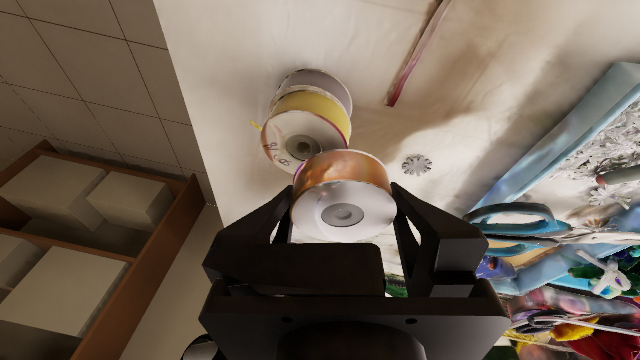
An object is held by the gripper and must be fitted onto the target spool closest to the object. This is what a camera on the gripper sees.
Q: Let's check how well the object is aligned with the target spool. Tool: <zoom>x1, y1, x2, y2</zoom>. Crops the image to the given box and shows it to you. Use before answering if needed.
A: <zoom>220, 40, 480, 300</zoom>
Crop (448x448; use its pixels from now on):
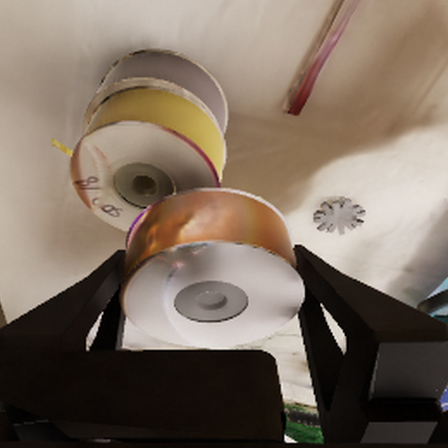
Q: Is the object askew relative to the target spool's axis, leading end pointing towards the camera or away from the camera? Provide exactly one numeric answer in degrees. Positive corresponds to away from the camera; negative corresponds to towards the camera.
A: 3.3
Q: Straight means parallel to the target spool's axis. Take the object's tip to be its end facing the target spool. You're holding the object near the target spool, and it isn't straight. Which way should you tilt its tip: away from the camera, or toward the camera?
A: toward
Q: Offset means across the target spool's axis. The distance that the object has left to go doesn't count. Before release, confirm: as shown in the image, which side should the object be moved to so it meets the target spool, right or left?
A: Left
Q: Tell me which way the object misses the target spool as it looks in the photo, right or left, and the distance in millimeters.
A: Right, 33 millimeters
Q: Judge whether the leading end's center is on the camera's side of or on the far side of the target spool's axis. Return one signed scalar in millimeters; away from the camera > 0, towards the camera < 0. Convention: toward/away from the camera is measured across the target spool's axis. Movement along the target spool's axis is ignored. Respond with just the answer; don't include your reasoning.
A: 2
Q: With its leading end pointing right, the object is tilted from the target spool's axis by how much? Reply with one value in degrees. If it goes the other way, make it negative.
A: -8.6
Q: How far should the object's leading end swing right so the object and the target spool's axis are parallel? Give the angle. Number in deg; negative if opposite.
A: 8.6
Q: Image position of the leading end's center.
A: (208,249)
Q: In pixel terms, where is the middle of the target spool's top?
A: (144,187)
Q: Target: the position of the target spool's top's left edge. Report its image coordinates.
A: (69,169)
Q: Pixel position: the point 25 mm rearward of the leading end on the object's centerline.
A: (210,299)
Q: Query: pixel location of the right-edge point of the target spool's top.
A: (219,204)
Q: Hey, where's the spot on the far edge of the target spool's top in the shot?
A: (137,235)
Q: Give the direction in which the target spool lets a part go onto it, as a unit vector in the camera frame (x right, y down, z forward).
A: [0.17, -0.76, 0.63]
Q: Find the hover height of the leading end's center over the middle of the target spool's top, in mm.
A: 26 mm
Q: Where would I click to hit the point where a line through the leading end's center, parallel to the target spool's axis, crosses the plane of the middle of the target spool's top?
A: (214,206)
